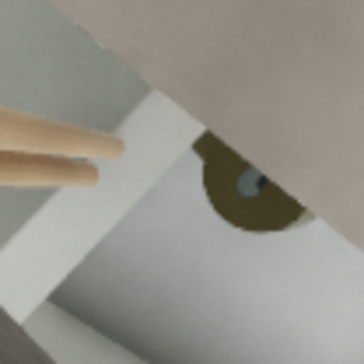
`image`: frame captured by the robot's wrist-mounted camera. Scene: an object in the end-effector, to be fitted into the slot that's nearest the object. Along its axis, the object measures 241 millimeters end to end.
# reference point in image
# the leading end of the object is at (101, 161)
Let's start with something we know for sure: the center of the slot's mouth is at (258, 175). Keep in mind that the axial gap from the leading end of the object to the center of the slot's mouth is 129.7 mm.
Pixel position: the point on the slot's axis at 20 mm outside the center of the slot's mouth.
(244, 174)

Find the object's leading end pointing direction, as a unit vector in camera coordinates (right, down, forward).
[0.25, 0.14, 0.96]

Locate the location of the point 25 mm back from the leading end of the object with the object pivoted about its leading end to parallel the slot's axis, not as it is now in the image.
(64, 159)

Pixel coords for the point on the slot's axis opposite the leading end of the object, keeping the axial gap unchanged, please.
(142, 169)

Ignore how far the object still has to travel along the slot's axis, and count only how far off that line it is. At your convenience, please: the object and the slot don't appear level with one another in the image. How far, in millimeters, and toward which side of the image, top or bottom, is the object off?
Toward the top, 1.6 mm

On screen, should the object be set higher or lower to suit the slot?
lower

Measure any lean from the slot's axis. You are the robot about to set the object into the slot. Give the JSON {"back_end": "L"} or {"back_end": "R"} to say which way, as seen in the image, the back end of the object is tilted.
{"back_end": "R"}
